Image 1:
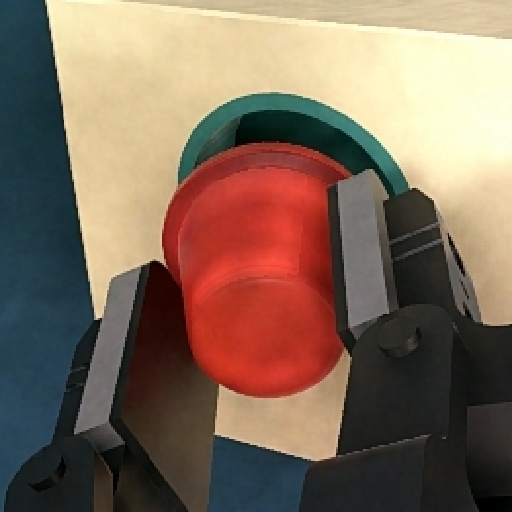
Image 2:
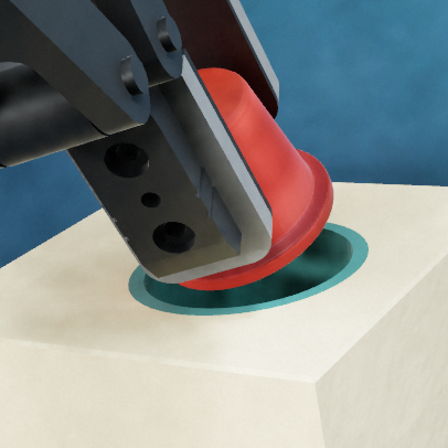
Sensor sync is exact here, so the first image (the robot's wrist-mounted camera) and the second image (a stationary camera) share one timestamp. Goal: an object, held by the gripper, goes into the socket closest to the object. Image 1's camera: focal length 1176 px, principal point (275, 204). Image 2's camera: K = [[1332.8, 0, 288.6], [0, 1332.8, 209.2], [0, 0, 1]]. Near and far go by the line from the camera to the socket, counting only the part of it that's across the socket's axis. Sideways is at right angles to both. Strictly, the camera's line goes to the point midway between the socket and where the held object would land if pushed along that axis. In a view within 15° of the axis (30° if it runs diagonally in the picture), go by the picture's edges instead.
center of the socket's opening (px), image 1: (294, 217)
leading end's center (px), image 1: (271, 238)
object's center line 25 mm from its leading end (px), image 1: (266, 334)
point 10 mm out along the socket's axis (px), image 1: (267, 247)
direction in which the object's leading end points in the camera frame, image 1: [0.02, -0.50, 0.87]
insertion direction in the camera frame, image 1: [0.42, -0.45, 0.79]
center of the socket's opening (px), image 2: (248, 263)
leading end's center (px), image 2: (244, 220)
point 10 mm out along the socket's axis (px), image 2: (239, 211)
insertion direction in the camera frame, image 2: [0.15, 0.93, 0.33]
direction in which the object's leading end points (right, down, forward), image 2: [0.36, 0.71, 0.60]
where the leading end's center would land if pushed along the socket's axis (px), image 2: (251, 263)
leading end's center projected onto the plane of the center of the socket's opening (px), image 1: (293, 214)
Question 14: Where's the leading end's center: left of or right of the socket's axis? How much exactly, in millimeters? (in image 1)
left, 0.5 mm
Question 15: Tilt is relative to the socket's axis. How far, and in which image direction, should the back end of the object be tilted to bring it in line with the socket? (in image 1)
19° to the left
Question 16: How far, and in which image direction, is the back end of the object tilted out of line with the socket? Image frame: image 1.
19° to the right
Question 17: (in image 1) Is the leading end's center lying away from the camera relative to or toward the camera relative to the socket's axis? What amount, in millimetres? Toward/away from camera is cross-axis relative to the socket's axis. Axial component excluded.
toward, 0.4 mm
